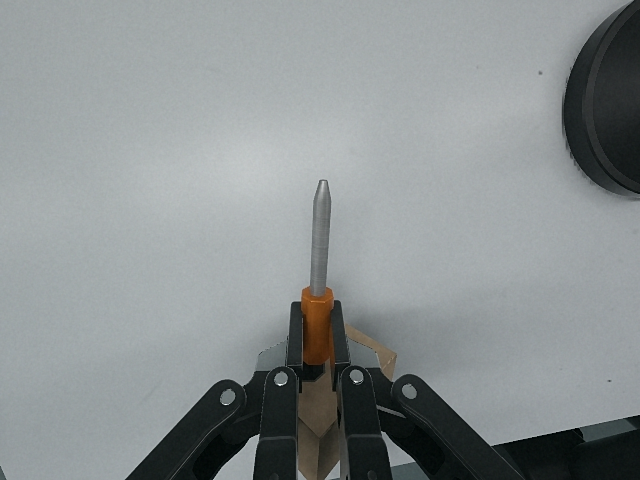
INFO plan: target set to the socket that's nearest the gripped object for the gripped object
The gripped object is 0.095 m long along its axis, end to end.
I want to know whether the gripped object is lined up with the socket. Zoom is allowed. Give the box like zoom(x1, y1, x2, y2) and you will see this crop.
zoom(230, 280, 380, 430)
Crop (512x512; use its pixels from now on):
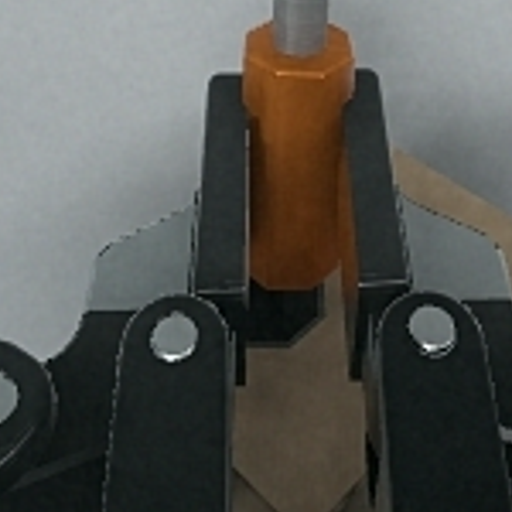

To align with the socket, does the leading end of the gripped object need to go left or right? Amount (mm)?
3.6 mm left

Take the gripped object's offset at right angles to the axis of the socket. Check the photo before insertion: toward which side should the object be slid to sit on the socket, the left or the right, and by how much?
The left, 3.6 mm

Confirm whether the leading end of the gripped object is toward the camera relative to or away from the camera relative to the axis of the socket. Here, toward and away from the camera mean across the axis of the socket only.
Away

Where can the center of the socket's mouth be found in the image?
(263,295)

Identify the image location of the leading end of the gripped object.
(287,255)

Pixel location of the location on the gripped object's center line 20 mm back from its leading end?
(293,153)

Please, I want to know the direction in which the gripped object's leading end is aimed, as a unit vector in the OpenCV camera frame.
[-0.05, 0.93, 0.35]

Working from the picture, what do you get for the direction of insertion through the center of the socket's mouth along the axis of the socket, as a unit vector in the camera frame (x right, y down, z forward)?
[-0.05, 0.93, 0.36]

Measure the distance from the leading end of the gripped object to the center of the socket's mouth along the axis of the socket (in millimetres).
4.9

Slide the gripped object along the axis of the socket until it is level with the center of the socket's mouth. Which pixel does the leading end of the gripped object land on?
(286,278)

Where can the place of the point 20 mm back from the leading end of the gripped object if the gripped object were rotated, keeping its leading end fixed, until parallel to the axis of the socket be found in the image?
(293,154)

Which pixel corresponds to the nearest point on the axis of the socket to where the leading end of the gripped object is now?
(264,271)
